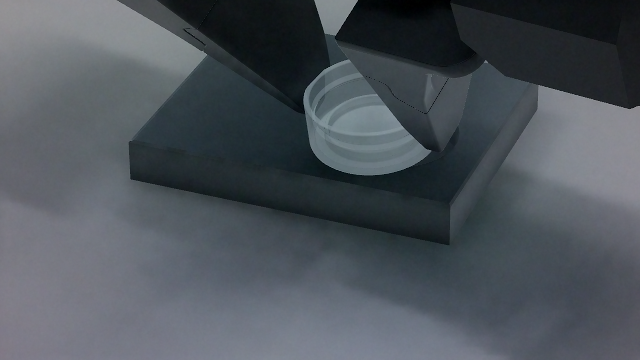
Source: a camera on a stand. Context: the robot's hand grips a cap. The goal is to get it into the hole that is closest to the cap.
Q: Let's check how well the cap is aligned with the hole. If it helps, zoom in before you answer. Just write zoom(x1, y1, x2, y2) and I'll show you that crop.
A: zoom(200, 0, 470, 270)
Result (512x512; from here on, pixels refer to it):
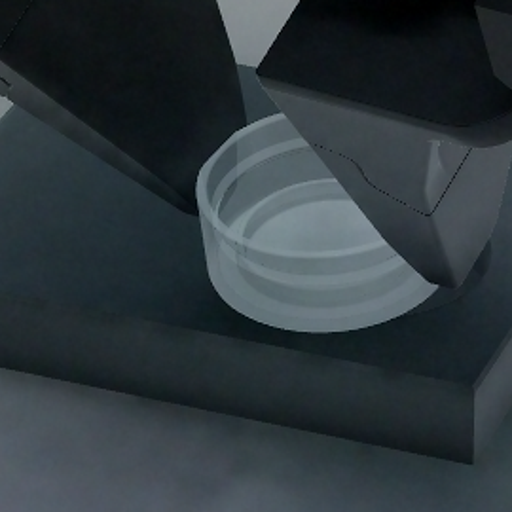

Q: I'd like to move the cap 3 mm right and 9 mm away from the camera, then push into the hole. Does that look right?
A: Not yet. Swing the cap's back end 4 deg right and 6 deg away from the camera, pivoting on its lower end. Then make that move, and push it straight in.

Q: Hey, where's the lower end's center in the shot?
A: (331, 259)

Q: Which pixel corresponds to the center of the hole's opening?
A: (357, 250)

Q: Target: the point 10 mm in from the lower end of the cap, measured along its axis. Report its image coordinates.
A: (325, 191)

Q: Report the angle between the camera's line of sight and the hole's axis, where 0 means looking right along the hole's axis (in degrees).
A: 60 deg

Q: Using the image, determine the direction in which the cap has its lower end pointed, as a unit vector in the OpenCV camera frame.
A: [0.08, 0.79, 0.61]

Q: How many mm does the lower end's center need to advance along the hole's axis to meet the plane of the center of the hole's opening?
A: 4 mm

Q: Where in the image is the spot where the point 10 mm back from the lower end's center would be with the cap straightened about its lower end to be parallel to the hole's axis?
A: (331, 186)

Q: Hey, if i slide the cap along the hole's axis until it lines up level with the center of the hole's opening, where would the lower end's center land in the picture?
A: (331, 286)

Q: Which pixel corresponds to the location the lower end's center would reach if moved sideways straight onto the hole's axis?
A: (358, 223)

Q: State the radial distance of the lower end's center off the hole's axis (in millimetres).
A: 9 mm
